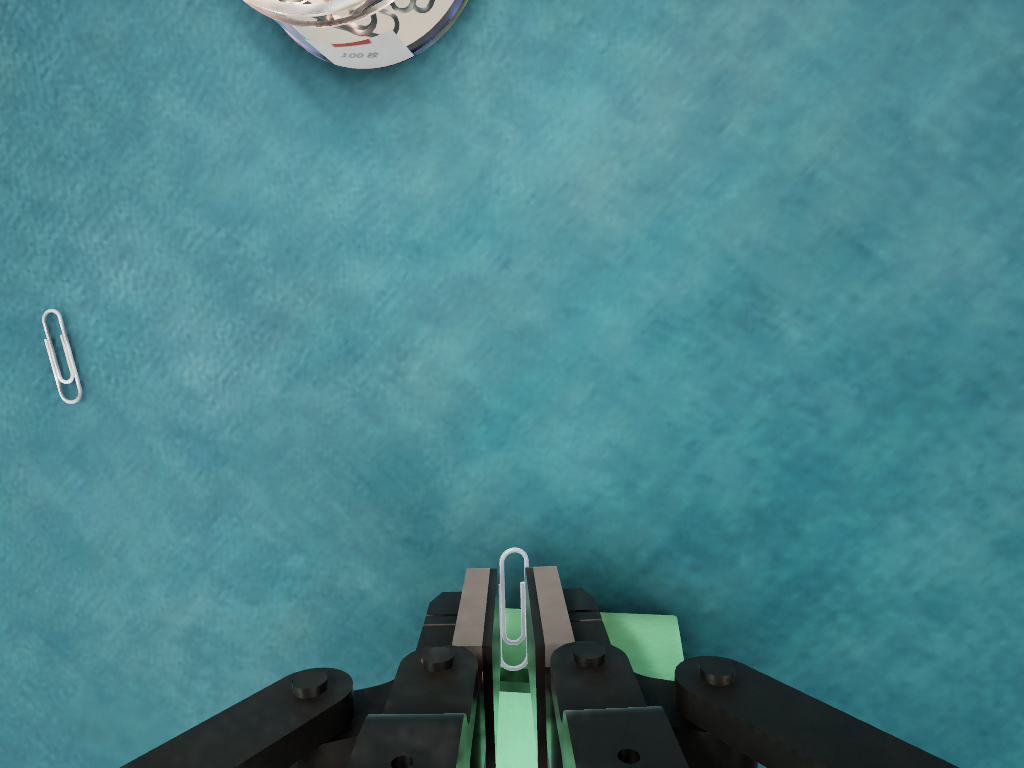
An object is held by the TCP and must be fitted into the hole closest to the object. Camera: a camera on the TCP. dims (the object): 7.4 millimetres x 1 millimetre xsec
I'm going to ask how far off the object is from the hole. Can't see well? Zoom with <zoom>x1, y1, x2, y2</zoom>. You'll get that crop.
<zoom>410, 570, 590, 750</zoom>
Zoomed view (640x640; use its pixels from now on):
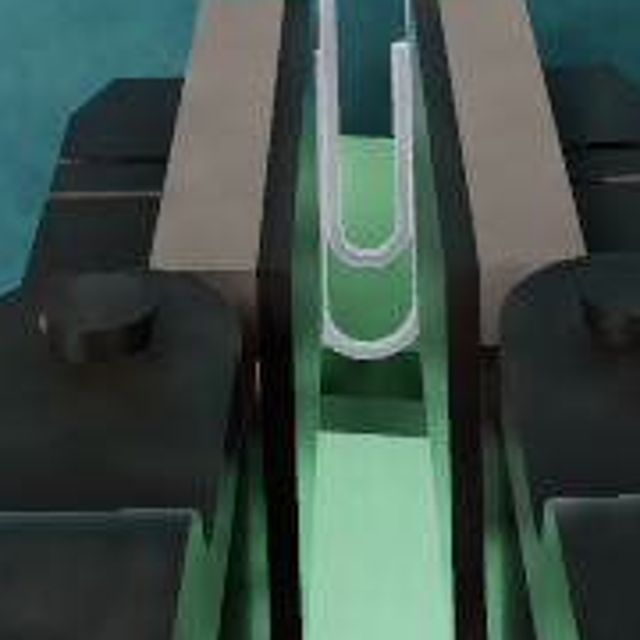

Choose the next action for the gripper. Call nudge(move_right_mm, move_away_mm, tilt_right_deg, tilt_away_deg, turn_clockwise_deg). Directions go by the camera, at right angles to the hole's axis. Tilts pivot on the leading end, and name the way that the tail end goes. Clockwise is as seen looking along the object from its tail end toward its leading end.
nudge(0.2, -0.2, 0, 1, 18)

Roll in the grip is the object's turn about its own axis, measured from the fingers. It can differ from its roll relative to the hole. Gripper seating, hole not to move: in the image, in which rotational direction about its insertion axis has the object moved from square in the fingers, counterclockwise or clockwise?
Counterclockwise

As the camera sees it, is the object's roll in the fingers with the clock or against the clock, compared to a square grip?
against the clock

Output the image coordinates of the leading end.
(372, 357)

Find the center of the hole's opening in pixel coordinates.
(376, 372)

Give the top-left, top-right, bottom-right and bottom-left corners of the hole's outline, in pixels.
(288, 343), (479, 354), (468, 403), (270, 391)

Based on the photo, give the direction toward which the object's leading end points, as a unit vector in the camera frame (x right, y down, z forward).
[0.03, 0.99, 0.11]

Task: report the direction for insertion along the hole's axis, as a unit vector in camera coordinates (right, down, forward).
[0.03, 0.99, 0.10]

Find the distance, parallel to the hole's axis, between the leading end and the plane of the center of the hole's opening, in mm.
0.9 mm

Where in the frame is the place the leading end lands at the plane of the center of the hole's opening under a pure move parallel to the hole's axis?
(373, 371)
